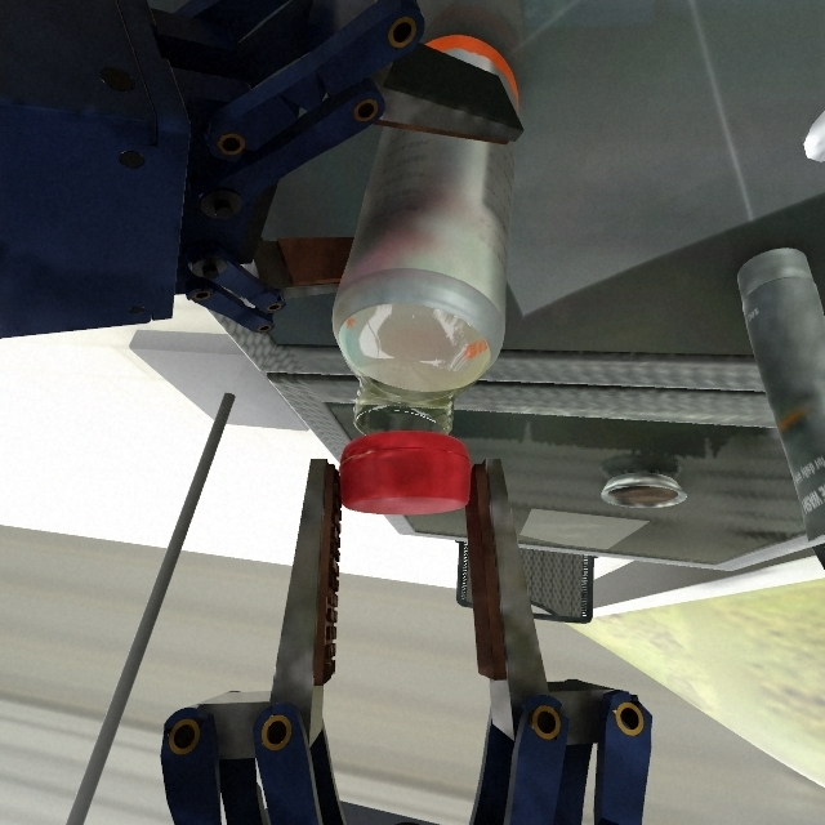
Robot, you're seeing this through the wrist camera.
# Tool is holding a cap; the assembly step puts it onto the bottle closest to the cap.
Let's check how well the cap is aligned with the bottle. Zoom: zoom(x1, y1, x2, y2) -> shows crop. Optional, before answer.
zoom(300, 350, 520, 570)
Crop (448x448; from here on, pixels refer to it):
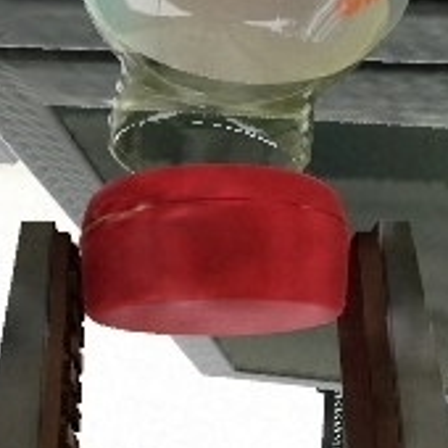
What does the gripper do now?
Swing the cap's tail end 10 deg left and 5 deg towards the camera, pivoting on its leading end. Shift the cap 2.1 mm left. Then push it straight on.
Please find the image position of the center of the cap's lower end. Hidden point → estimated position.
(213, 199)
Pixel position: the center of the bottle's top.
(205, 163)
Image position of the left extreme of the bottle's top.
(108, 147)
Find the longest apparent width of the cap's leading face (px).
250 px
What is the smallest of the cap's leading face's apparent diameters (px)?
70 px
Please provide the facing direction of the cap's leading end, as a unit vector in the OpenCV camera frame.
[-0.02, -0.94, 0.35]
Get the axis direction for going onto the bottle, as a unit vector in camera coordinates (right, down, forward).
[0.14, -0.89, 0.43]
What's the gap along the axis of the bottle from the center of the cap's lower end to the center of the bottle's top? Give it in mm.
5.6 mm
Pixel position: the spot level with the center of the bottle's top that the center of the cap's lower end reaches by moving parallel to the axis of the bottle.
(219, 165)
